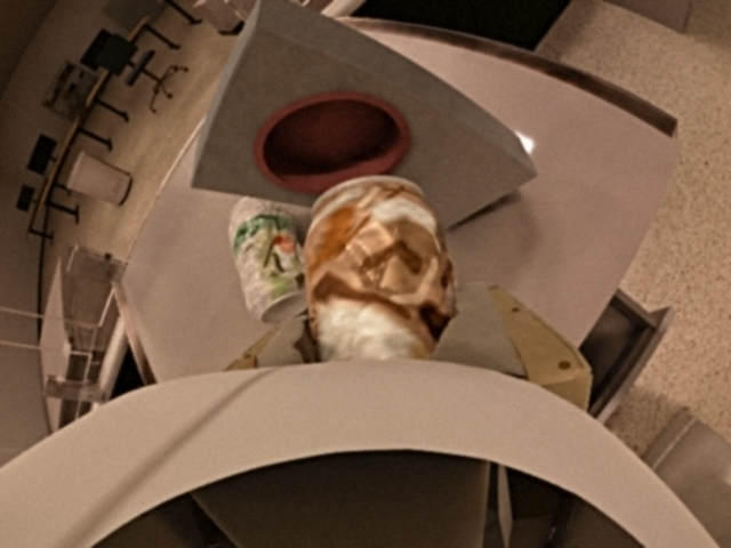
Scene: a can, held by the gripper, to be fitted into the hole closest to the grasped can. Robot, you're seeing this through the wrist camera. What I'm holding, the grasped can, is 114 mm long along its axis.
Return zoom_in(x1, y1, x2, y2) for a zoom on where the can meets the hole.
zoom_in(140, 0, 540, 400)
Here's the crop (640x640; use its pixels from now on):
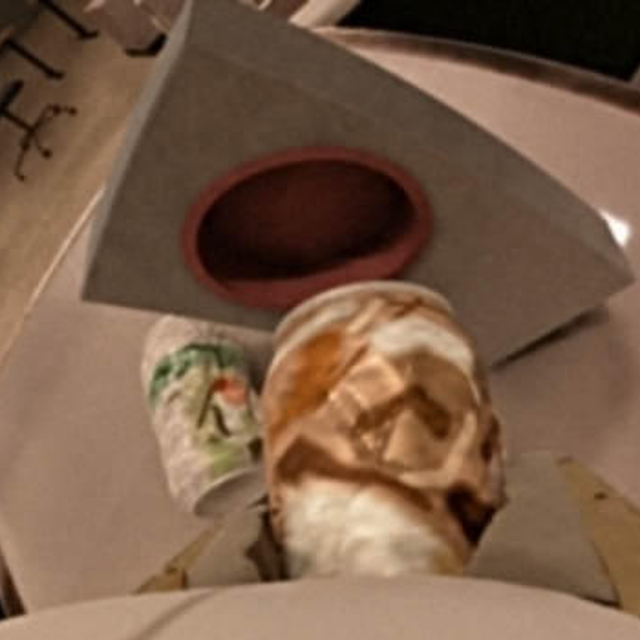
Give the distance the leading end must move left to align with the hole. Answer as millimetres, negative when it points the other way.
11.8
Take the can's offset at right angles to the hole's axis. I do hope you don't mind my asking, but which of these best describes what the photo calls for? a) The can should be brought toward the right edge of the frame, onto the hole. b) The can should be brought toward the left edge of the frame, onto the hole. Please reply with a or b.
b
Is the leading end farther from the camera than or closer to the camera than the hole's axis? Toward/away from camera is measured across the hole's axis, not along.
Farther
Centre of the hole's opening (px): (308, 242)
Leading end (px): (364, 335)
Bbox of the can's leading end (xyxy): [272, 279, 454, 378]
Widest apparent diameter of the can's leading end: 183 px
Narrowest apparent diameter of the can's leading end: 94 px
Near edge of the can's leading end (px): (359, 281)
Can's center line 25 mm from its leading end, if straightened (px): (378, 412)
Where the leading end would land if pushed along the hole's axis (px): (353, 273)
